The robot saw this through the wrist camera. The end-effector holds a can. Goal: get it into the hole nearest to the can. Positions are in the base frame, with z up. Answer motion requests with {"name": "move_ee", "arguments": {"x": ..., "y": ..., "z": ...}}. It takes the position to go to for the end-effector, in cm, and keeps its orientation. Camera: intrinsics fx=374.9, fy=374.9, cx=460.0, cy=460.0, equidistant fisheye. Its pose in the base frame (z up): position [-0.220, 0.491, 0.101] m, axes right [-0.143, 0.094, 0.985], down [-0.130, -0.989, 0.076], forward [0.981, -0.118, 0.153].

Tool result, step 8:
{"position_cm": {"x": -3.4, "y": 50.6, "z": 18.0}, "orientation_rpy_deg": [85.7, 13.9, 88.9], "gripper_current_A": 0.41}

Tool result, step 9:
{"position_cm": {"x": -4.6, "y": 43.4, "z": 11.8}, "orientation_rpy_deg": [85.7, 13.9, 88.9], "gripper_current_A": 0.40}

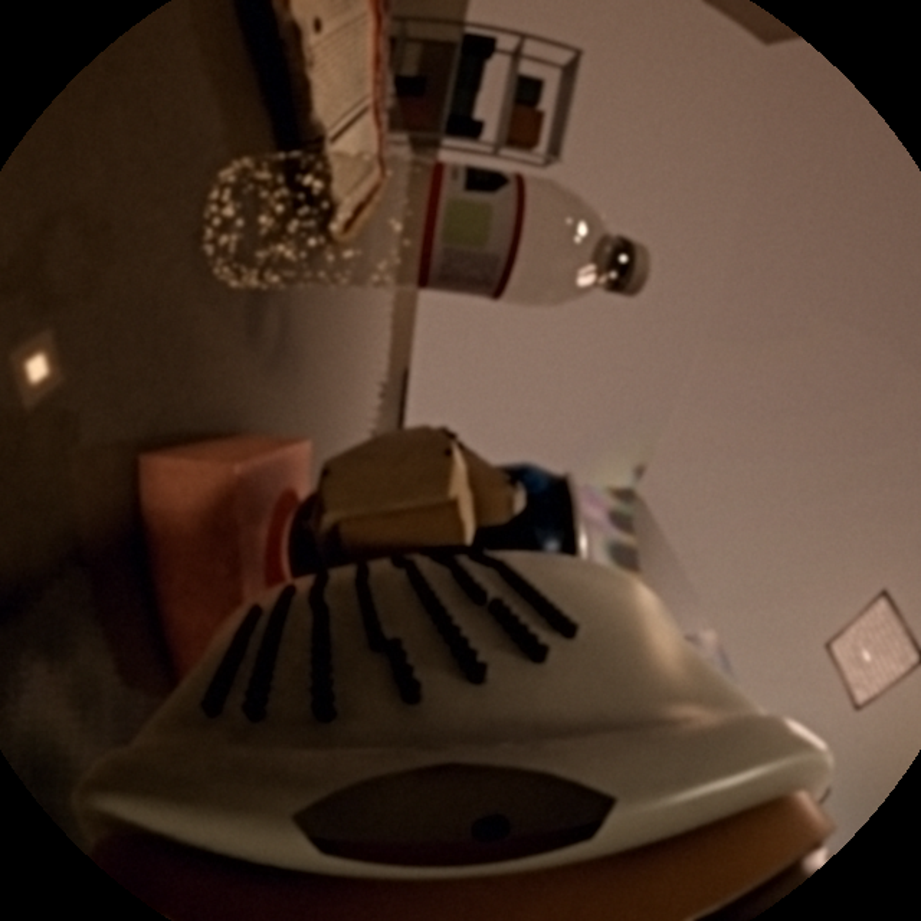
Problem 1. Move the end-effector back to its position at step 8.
{"name": "move_ee", "arguments": {"x": -3.4, "y": 50.6, "z": 18.0}}
